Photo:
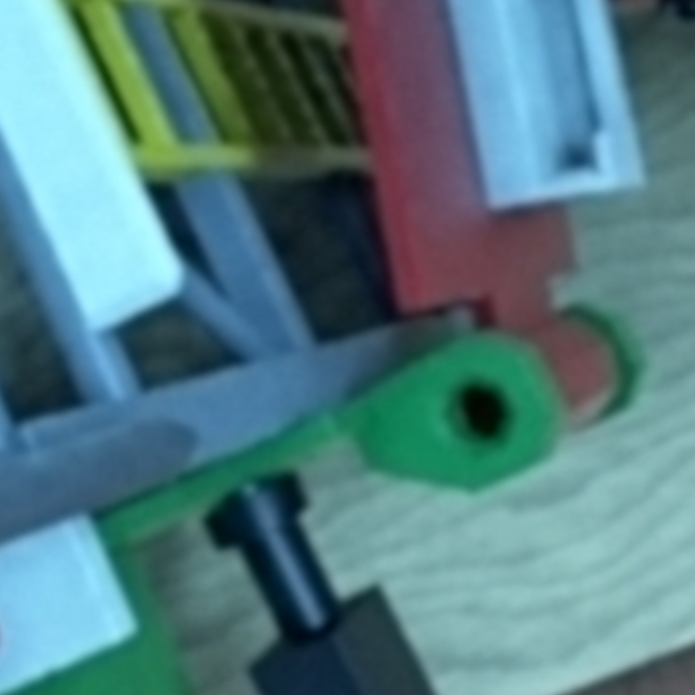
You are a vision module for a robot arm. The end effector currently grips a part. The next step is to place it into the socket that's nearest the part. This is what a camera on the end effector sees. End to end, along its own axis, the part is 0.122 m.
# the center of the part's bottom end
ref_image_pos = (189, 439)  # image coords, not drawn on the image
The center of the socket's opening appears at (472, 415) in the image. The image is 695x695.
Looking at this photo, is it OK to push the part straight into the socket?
No. Swing the part's back end 8 degrees right and 3 degrees up in the image, pivoting on its leading end. Move the part 11.5 mm right and 3.7 mm down in the image. Then guide it straight in.
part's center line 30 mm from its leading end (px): (17, 499)
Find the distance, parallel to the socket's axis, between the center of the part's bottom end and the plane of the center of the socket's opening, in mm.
Hard to tell from nearly end-on: probably 48 to 77 mm. A side view would help.
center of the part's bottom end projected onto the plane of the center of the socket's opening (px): (372, 377)
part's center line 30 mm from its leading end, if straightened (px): (63, 481)
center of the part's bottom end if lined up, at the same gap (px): (312, 488)
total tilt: 8 degrees
